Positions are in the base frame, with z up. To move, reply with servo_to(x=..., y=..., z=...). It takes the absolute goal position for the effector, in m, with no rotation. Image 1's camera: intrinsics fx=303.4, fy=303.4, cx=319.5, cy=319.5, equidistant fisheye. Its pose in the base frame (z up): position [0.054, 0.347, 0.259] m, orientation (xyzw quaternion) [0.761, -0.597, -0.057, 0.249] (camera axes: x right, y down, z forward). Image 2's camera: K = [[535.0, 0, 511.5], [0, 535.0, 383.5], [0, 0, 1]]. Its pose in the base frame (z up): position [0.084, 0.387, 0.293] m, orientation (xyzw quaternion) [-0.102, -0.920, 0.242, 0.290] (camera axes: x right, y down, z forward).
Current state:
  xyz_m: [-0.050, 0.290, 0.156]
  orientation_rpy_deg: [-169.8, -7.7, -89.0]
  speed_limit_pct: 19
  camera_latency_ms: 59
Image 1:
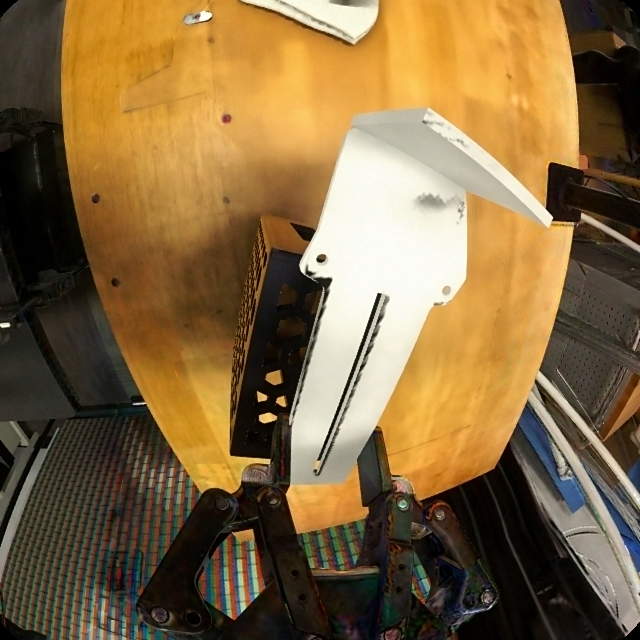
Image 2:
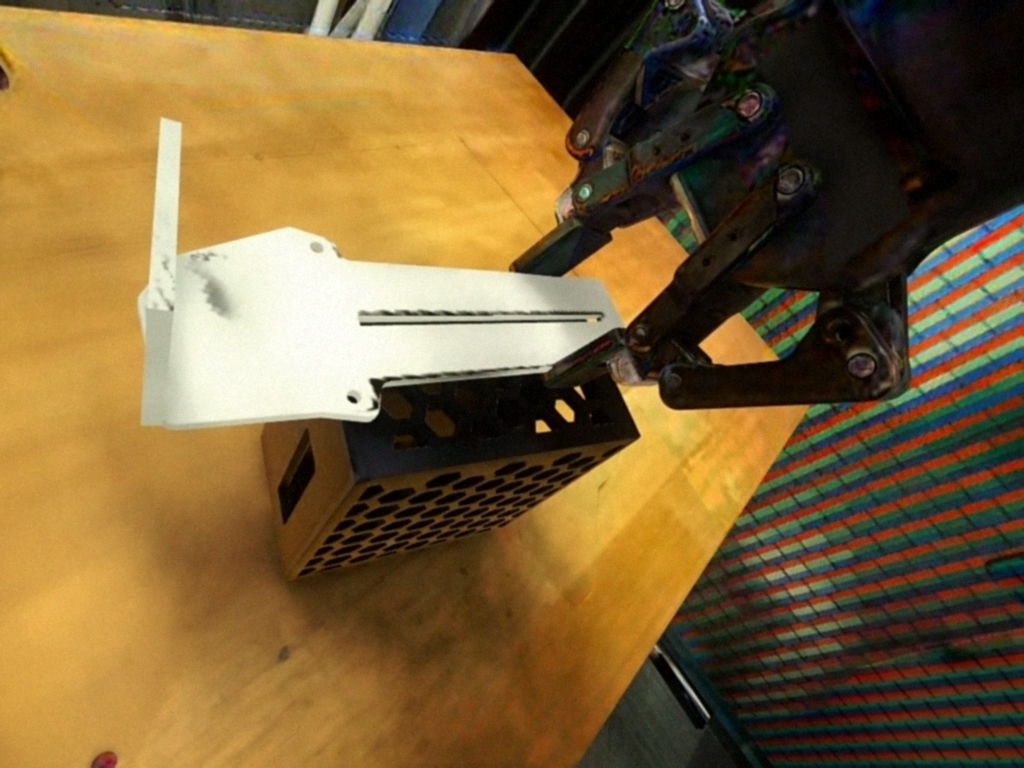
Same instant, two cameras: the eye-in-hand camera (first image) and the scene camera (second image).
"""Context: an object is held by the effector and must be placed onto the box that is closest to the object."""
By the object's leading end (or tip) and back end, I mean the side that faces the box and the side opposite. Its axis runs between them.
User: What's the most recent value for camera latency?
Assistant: 59 ms
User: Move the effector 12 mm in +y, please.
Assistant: servo_to(x=-0.050, y=0.302, z=0.156)
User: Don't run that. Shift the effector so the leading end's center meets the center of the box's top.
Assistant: servo_to(x=-0.085, y=0.288, z=0.128)
